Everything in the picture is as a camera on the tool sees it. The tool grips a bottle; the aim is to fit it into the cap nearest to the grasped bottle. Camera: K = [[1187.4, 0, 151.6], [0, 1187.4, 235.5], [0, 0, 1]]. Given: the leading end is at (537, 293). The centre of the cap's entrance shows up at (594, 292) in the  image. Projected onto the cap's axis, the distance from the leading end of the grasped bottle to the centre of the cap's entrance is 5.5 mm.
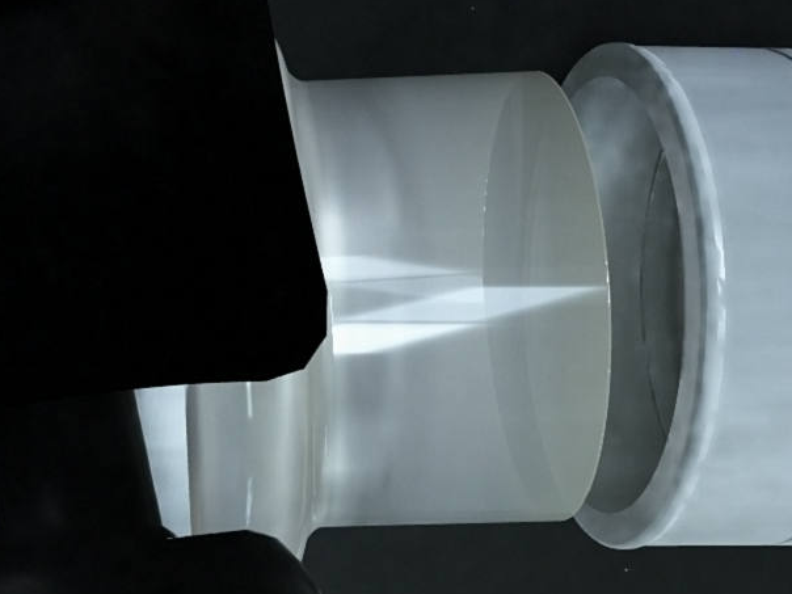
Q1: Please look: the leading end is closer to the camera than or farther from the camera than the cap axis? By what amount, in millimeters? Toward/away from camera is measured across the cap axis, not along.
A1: Closer, 2.9 mm

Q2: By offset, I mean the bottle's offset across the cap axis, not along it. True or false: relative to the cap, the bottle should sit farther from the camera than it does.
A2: True

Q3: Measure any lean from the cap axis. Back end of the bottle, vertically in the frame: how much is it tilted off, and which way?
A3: 2°, down

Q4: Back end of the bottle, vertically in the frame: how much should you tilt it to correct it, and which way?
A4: 2°, up

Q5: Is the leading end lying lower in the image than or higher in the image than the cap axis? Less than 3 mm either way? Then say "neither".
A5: neither

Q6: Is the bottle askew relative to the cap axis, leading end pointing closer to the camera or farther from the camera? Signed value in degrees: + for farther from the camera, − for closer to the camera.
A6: -2

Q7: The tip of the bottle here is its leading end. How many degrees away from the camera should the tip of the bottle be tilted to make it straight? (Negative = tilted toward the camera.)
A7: 2°
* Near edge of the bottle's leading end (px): (611, 294)
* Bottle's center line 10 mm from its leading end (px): (409, 298)
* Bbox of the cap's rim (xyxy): [530, 76, 686, 511]
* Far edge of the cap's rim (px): (530, 292)
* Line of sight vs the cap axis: 71 degrees
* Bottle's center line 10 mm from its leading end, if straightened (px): (409, 293)
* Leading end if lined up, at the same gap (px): (526, 292)
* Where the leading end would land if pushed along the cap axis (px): (607, 294)
